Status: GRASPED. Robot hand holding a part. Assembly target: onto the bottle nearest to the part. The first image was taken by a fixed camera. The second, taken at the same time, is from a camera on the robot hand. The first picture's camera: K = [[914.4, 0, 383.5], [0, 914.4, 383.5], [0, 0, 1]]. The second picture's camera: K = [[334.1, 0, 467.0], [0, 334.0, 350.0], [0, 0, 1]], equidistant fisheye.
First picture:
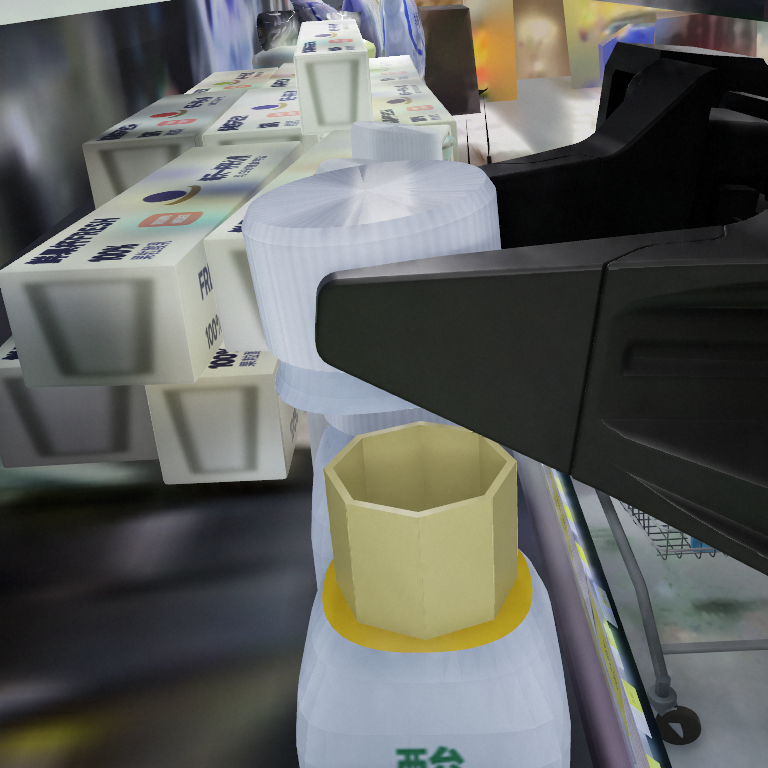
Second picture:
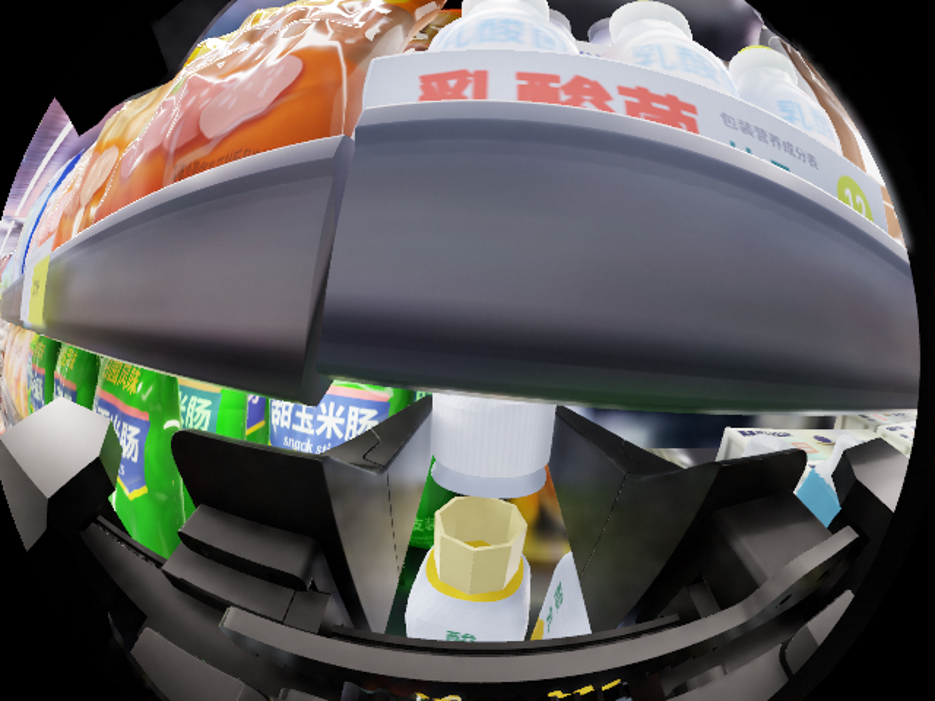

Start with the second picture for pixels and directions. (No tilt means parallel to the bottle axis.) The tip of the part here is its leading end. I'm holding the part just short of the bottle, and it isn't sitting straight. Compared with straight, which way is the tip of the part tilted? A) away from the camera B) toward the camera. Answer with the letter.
B
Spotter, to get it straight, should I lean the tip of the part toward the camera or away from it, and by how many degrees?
Away from the camera, 4°
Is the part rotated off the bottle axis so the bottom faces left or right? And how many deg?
Right, 1°
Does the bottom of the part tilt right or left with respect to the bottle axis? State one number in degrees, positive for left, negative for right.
-1
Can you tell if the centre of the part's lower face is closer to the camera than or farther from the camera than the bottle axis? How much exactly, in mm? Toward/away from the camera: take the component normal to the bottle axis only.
Farther, 3.4 mm
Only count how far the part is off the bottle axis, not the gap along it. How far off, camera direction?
3.4 mm too far from the camera.
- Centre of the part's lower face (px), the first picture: x=390, y=357
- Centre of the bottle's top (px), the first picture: x=419, y=464
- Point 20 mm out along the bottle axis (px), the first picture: x=412, y=351
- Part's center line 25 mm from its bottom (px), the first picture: x=367, y=200
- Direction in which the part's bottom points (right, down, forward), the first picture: [0.14, 0.89, 0.43]
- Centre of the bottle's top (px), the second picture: x=480, y=519
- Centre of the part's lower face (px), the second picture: x=489, y=468
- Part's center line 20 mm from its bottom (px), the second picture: x=493, y=409
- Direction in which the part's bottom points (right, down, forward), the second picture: [-0.05, 0.99, 0.11]
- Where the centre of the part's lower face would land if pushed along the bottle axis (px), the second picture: x=484, y=514
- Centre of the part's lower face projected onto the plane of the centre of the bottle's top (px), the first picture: x=398, y=463
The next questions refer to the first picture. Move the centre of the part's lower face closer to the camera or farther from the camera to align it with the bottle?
Closer
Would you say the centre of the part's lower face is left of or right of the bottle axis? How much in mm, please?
Left, 3.4 mm
